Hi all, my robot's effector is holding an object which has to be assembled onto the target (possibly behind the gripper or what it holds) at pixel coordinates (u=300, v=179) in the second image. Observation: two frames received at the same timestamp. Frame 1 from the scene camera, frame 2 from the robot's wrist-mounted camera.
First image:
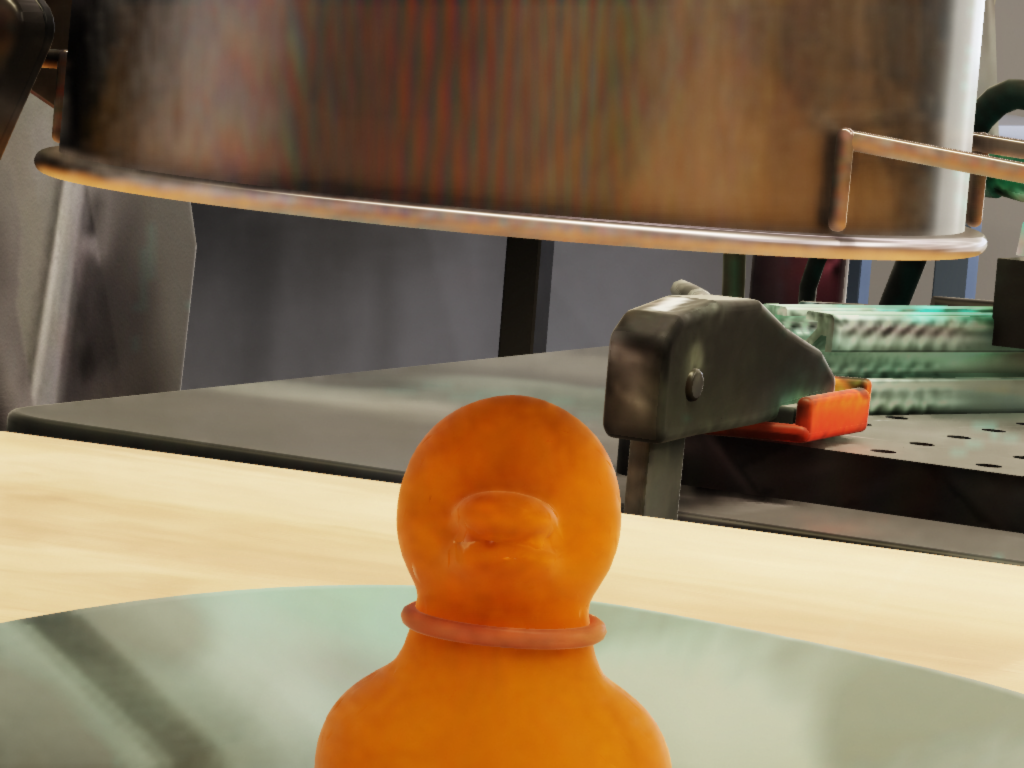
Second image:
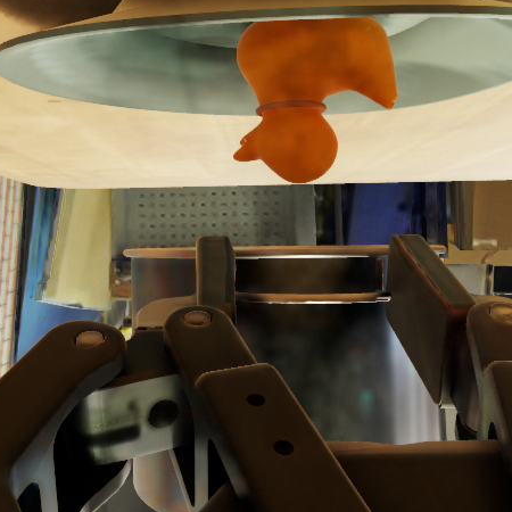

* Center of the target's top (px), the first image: [517, 407]
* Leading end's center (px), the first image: [509, 211]
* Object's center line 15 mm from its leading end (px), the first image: [522, 63]
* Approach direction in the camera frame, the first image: [-0.08, 0.99, 0.09]
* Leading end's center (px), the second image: [279, 246]
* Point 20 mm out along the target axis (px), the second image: [302, 244]
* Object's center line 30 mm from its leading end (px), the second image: [283, 347]
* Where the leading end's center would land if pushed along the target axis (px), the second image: [277, 180]
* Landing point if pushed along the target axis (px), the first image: [493, 411]
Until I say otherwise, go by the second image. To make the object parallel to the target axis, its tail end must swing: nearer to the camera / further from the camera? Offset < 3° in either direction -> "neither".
neither
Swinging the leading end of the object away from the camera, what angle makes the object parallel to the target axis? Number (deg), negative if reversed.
0
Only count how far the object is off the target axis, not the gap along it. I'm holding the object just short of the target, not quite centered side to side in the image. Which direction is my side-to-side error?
Leftward.
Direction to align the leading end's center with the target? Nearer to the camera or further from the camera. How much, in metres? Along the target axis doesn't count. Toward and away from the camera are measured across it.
0.0000 m
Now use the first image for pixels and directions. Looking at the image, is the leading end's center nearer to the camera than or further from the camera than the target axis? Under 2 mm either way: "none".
Nearer
